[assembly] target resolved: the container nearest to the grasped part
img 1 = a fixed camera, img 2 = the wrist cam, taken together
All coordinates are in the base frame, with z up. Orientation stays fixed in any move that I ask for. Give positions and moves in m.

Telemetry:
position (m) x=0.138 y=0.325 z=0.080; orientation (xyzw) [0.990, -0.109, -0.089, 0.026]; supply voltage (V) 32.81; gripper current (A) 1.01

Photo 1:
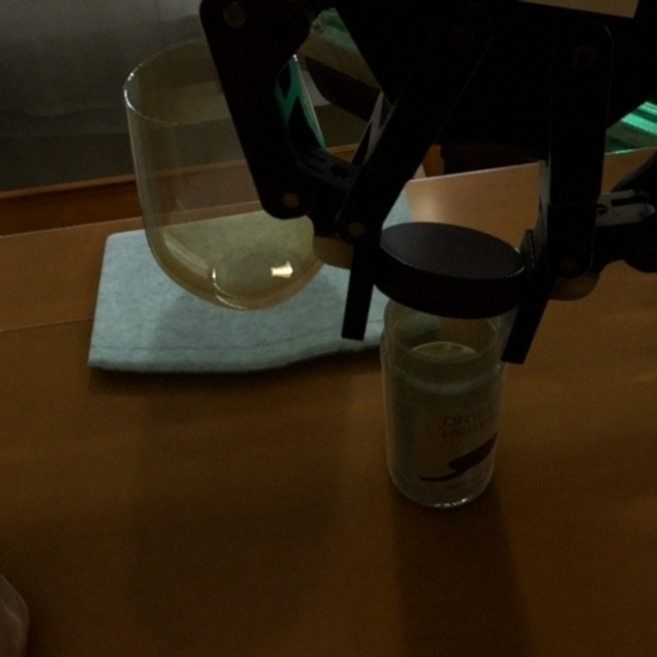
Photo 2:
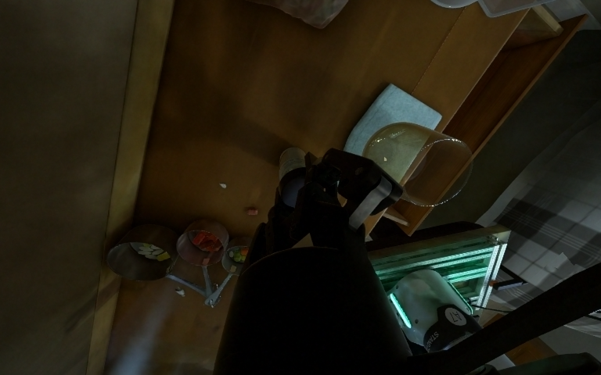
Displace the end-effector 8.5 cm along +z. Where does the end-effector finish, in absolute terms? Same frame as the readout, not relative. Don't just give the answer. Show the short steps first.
Now at x=0.138 y=0.325 z=0.080
Move by x=0.000 y=0.000 z=0.085
x: 0.138 + 0.000 = 0.138
y: 0.325 + 0.000 = 0.325
z: 0.080 + 0.085 = 0.165
Final answer: x=0.138 y=0.325 z=0.165
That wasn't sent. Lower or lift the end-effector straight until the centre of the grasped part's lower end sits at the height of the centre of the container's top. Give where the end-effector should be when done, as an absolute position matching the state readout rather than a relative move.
x=0.138 y=0.325 z=0.066
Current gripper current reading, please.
1.01 A
